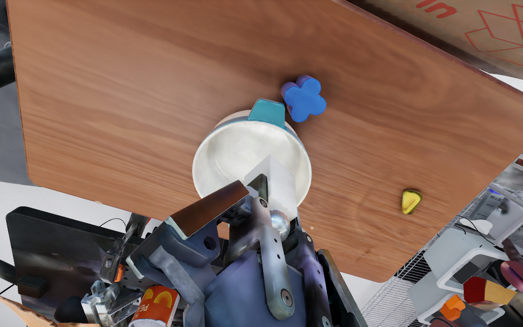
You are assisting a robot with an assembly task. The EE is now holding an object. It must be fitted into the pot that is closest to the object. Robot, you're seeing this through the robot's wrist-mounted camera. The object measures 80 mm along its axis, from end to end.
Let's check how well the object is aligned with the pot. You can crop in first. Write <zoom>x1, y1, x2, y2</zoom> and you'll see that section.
<zoom>150, 20, 390, 260</zoom>
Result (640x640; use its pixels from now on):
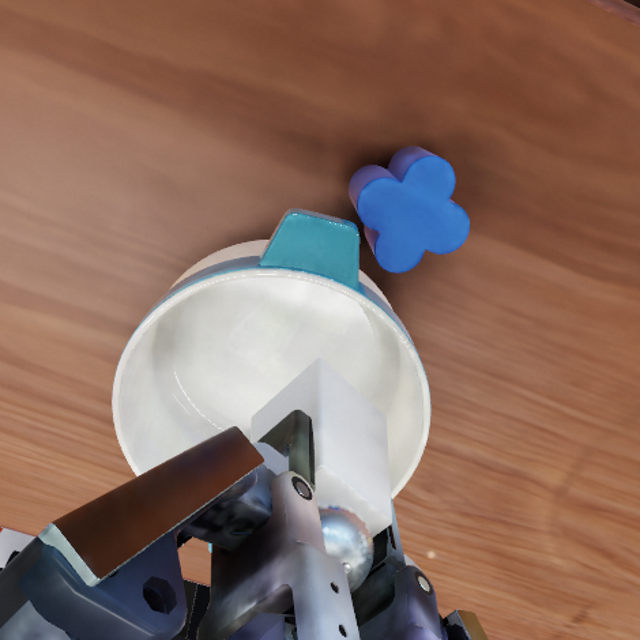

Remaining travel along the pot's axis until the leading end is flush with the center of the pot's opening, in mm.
12 mm

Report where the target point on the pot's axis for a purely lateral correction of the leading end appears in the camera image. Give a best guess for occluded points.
(270,441)

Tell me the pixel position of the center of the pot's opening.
(271,424)

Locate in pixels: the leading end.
(318,417)

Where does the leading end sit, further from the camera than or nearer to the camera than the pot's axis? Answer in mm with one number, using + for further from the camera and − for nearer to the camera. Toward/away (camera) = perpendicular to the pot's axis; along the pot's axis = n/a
-11

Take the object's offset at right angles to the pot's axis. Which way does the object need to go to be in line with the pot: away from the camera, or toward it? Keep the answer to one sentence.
It needs to go away from the camera.

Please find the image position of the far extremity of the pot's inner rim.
(271,540)

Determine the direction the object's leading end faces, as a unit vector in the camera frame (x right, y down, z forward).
[0.01, -0.46, 0.89]

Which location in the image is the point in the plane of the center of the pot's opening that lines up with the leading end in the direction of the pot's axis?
(318,400)
